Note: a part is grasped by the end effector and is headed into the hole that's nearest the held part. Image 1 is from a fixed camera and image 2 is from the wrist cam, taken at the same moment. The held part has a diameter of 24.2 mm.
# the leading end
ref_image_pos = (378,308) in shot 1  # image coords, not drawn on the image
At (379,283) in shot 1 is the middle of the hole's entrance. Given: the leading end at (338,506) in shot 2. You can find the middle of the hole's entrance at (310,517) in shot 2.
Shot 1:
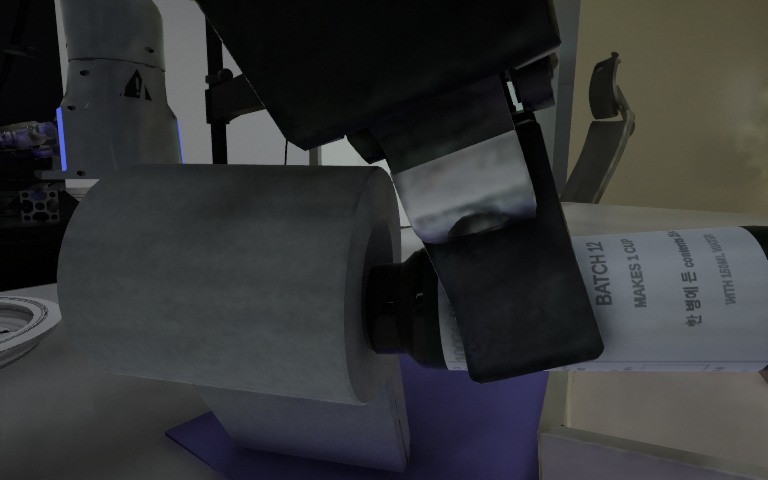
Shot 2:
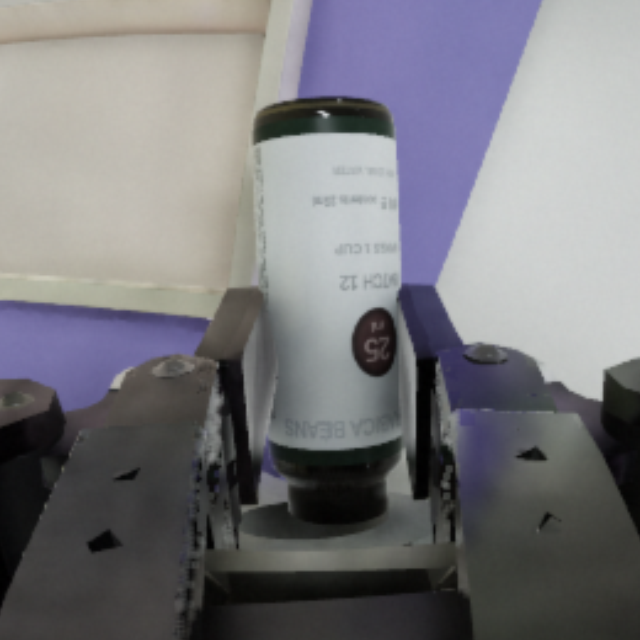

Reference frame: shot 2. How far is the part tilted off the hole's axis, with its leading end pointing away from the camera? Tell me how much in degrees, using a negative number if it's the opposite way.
+6.9
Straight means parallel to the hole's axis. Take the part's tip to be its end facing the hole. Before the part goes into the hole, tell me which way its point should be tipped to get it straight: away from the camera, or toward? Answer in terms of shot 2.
Toward
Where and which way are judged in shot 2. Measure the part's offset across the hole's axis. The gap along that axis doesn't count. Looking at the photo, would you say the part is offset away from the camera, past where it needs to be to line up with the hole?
Yes
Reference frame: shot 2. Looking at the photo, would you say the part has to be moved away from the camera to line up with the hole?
No
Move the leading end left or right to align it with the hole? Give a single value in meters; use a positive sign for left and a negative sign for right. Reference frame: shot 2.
+0.005
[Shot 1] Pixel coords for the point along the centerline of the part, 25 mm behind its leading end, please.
(505,304)
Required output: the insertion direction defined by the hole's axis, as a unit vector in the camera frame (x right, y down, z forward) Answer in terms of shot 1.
[-0.97, -0.05, 0.22]
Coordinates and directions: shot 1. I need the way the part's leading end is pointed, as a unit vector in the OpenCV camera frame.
[-0.96, 0.07, 0.26]
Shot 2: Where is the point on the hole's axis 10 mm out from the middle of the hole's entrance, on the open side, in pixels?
(307,462)
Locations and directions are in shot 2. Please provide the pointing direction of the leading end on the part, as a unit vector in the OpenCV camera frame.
[0.04, 0.97, 0.25]
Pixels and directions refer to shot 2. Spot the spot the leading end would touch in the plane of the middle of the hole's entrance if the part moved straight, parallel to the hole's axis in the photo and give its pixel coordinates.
(338,512)
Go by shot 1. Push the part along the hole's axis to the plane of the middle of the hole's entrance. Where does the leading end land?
(373,308)
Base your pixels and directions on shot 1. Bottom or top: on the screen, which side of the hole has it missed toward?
bottom
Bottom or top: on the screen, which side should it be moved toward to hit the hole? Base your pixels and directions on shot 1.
top
